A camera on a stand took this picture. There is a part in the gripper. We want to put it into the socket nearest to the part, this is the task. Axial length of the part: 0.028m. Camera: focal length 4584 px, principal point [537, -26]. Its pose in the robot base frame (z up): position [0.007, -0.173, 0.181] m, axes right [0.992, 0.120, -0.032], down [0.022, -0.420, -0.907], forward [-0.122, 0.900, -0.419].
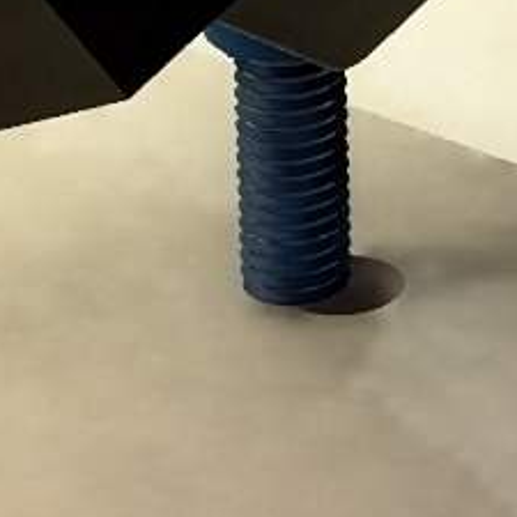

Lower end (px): [296, 280]
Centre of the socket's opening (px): [342, 283]
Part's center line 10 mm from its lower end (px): [292, 157]
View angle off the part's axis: 62°
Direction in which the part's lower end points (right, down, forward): [0.00, 0.91, 0.40]
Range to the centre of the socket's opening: 33.7 cm
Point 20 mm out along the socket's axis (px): [328, 37]
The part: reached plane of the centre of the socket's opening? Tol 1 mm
Yes
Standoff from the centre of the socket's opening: 0.7 mm
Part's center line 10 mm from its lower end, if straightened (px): [288, 158]
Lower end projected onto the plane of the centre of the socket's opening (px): [296, 288]
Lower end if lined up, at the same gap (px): [342, 275]
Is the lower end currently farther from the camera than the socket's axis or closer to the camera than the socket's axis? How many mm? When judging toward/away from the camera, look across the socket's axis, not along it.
0.4 mm closer
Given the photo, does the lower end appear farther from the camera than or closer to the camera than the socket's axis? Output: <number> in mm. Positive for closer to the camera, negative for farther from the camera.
0.4
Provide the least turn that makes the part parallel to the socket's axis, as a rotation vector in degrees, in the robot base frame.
[1, -1, 0]
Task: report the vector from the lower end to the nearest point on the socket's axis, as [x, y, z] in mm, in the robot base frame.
[3.3, 1.0, 0.0]
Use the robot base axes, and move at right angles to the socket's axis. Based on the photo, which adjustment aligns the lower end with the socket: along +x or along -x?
+x
